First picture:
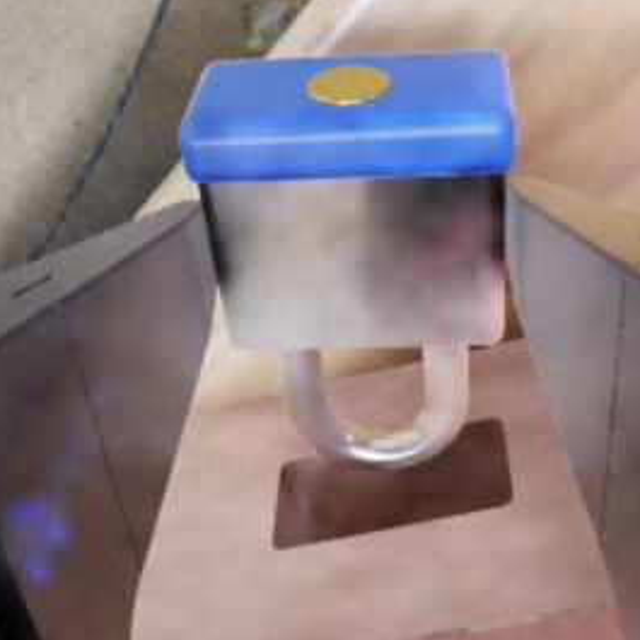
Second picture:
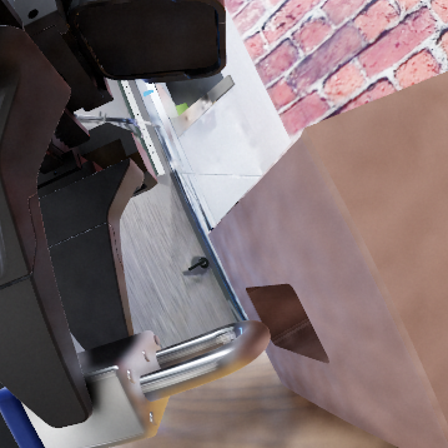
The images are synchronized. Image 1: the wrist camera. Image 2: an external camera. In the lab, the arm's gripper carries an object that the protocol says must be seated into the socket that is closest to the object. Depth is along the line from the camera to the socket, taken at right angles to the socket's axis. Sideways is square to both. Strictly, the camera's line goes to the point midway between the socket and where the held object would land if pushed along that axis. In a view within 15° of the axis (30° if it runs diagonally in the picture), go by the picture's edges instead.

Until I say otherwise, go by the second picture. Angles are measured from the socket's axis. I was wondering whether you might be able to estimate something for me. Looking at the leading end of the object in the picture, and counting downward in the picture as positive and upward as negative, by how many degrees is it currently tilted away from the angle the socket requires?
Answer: +4.9°
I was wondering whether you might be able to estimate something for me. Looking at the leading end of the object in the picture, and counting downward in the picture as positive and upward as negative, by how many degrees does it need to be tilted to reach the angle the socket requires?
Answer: -4.9°
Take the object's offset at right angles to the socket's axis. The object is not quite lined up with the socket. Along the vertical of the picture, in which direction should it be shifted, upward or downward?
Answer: Upward
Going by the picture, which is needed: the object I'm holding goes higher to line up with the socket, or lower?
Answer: higher
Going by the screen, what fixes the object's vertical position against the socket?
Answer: Bring it higher
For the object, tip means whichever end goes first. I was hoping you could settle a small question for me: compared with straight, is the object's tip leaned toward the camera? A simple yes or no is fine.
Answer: Yes
